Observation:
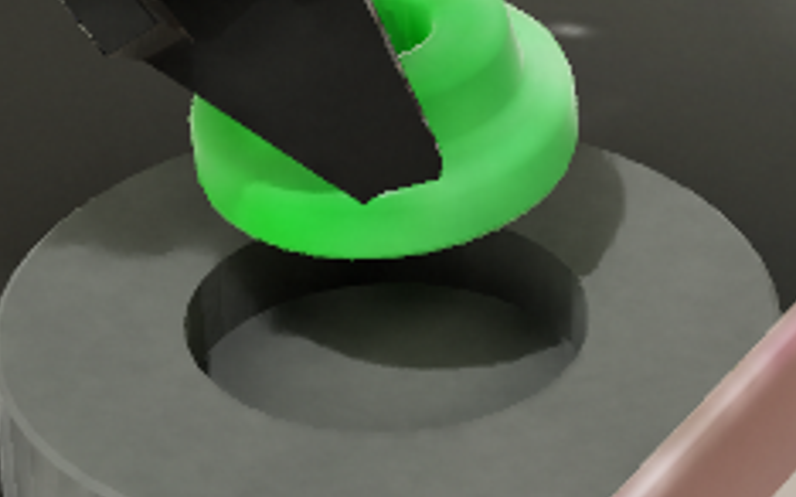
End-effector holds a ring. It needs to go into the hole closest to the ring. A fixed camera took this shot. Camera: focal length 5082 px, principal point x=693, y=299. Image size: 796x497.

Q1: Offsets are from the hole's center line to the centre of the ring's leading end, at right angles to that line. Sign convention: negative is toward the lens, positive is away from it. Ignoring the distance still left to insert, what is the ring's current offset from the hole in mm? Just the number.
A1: 4.8
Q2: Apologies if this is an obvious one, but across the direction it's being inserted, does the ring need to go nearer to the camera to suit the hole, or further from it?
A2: nearer
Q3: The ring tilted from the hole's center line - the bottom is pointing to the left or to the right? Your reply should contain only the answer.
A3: right
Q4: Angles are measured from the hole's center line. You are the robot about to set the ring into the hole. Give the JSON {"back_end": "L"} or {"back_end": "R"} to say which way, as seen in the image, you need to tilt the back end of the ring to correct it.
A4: {"back_end": "R"}
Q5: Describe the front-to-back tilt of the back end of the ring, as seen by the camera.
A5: Leaning toward the camera
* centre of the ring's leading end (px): x=387, y=150
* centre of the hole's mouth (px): x=387, y=317
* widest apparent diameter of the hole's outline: 406 px
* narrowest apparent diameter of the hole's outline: 223 px
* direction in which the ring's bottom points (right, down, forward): [0.06, 0.80, 0.59]
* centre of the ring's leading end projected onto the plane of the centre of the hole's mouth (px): x=392, y=287
